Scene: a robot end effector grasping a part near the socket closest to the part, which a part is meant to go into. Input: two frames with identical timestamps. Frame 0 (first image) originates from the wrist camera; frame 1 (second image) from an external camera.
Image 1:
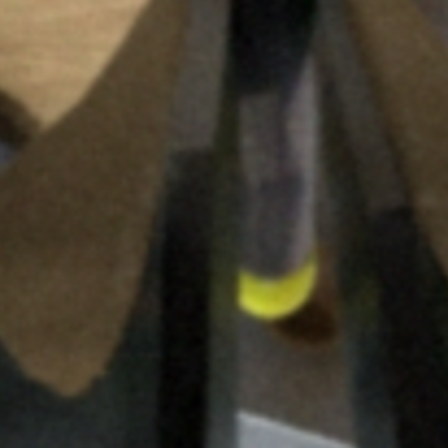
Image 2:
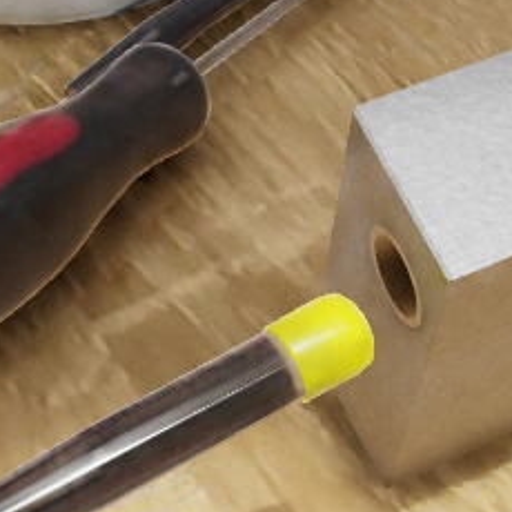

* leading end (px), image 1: (270, 280)
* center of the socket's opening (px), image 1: (309, 296)
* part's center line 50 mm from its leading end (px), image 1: (268, 71)
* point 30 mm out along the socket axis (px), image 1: (349, 190)
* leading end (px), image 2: (357, 325)
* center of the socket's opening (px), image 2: (395, 276)
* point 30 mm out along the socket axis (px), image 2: (175, 365)
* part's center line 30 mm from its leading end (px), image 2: (142, 443)
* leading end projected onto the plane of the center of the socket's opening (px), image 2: (417, 300)
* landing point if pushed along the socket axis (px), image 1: (261, 306)
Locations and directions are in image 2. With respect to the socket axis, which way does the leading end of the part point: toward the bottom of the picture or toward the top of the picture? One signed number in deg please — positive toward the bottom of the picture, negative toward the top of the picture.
-6
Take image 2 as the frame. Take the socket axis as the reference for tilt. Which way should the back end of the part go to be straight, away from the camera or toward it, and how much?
Away from the camera, 5 degrees.
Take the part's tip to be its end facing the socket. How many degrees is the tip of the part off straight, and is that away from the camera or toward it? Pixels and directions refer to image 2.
5°, away from the camera
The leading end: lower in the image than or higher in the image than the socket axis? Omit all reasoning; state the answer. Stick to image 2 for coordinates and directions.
lower
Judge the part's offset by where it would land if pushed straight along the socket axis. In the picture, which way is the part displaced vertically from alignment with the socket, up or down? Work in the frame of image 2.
Down
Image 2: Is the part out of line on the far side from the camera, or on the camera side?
On the camera side, 5 mm.
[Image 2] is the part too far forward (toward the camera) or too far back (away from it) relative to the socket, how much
too far forward, 5 mm
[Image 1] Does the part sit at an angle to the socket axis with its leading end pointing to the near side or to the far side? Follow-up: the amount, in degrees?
far side, 3°
